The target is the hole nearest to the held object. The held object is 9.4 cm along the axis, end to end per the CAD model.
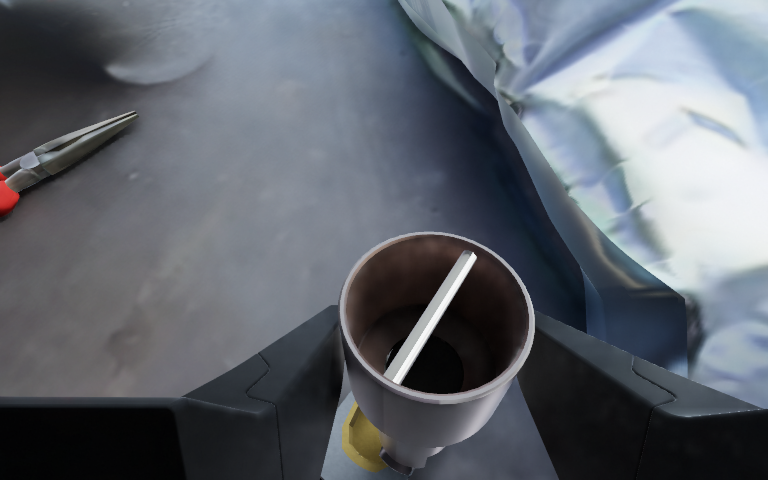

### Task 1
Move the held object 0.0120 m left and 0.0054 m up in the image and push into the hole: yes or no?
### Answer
No. Tilt the held object's top 2 degrees left and 10 degrees down in the image, pivoting on its lower end. Then make that move, and guide it straight in.
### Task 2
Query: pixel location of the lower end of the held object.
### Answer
(413, 428)
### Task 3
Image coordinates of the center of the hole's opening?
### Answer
(384, 415)
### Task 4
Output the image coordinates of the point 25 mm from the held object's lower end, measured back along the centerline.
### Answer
(417, 407)
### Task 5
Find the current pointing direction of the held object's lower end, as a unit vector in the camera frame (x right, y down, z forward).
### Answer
[0.01, 0.64, 0.77]
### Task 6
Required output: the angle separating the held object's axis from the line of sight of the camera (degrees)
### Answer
16
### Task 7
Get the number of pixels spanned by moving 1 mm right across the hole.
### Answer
2.4
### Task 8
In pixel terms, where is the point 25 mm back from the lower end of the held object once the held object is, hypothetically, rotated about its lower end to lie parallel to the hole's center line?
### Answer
(415, 421)
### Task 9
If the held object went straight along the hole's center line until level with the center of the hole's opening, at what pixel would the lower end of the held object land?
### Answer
(413, 430)
